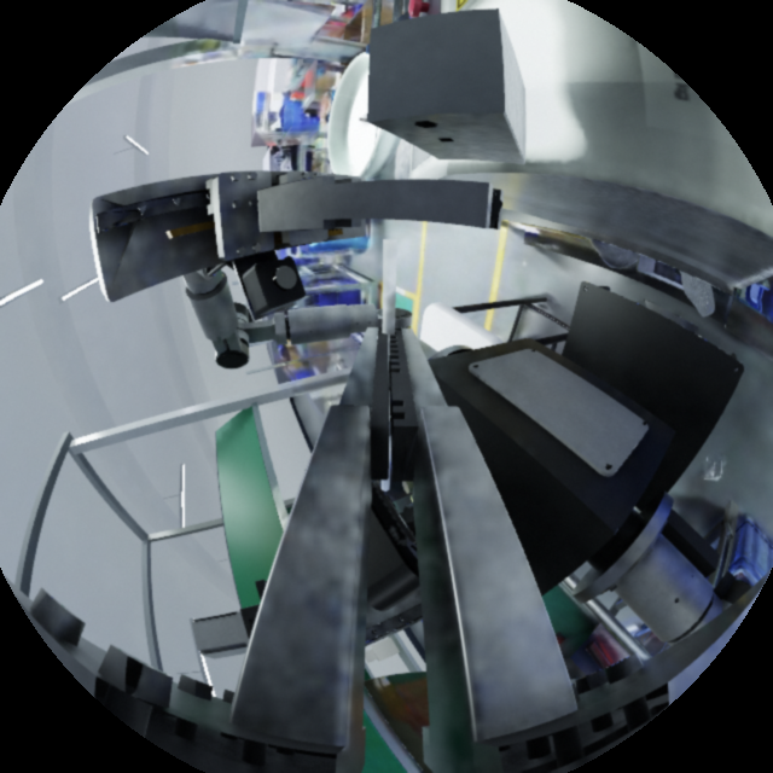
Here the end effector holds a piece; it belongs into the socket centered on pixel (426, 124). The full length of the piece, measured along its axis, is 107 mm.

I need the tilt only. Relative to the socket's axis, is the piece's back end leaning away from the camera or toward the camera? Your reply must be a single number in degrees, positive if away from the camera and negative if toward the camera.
2.3
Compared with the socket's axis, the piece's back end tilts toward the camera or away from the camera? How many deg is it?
away, 2.3 deg
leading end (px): (390, 239)
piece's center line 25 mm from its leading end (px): (388, 321)
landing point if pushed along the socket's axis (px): (392, 122)
